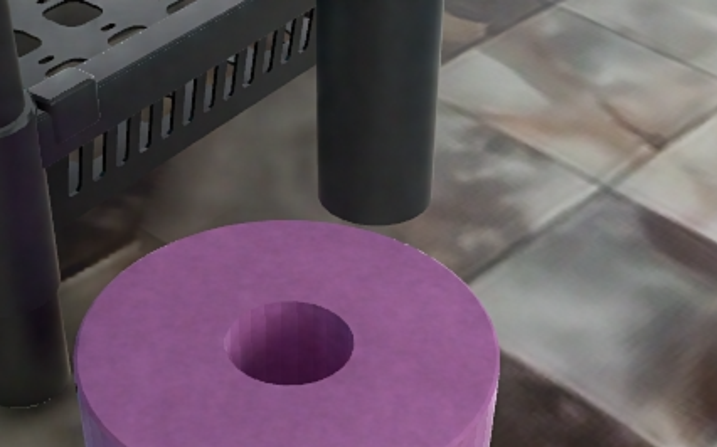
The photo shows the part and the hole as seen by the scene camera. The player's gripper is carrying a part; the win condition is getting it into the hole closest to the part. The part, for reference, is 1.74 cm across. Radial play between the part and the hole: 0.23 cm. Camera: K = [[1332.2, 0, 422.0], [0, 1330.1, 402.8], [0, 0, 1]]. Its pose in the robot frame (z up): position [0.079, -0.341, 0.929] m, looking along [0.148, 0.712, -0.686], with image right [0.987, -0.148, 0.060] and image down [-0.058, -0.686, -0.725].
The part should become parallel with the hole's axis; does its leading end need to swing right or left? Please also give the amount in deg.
left, 0.8°
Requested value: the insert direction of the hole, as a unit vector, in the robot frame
[0.00, 0.00, -1.00]
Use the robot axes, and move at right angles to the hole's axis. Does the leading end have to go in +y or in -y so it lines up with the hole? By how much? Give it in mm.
+y, 4.9 mm
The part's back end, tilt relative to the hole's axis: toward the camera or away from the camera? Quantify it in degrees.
away, 0.6°
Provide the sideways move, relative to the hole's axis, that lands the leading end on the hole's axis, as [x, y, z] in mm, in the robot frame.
[-12.9, 4.9, 0.0]
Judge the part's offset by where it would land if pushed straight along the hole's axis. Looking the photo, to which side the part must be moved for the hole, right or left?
Left
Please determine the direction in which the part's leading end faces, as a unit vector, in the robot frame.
[0.01, -0.01, -1.00]
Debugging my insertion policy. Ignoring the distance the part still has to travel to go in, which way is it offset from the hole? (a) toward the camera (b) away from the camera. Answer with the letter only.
a
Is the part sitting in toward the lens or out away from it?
in
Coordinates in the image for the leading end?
x=374, y=192
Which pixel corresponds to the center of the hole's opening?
x=289, y=341
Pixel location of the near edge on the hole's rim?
x=287, y=385
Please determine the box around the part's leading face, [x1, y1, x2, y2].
[317, 161, 432, 226]
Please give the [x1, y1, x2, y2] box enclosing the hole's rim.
[224, 301, 354, 385]
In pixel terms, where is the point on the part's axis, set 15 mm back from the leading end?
x=377, y=106
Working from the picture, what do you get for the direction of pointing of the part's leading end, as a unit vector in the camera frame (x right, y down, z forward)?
[-0.05, 0.73, 0.68]
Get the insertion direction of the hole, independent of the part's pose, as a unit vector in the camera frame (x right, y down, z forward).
[-0.06, 0.72, 0.69]
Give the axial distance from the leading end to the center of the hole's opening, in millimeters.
33.6 mm
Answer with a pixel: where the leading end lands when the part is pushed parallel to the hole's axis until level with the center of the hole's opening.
x=367, y=356
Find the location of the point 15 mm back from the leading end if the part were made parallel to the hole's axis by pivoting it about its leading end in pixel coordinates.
x=378, y=106
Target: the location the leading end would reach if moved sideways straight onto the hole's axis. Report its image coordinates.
x=288, y=177
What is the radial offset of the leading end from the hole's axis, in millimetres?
13.8 mm
